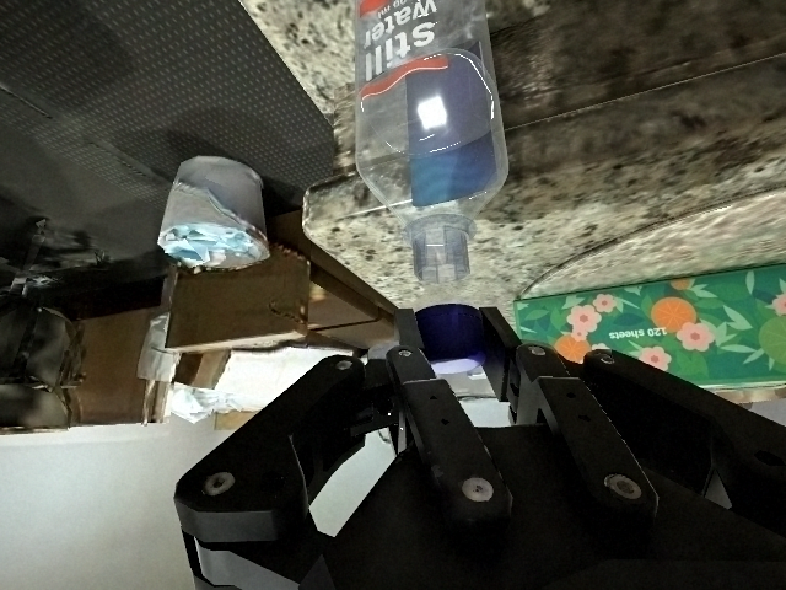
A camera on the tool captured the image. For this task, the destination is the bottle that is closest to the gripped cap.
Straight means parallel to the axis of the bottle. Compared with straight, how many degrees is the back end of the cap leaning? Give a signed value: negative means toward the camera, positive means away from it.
-6°

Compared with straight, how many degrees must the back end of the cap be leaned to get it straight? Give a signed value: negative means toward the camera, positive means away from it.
+6°

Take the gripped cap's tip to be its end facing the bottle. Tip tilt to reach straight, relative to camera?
6° toward the camera.
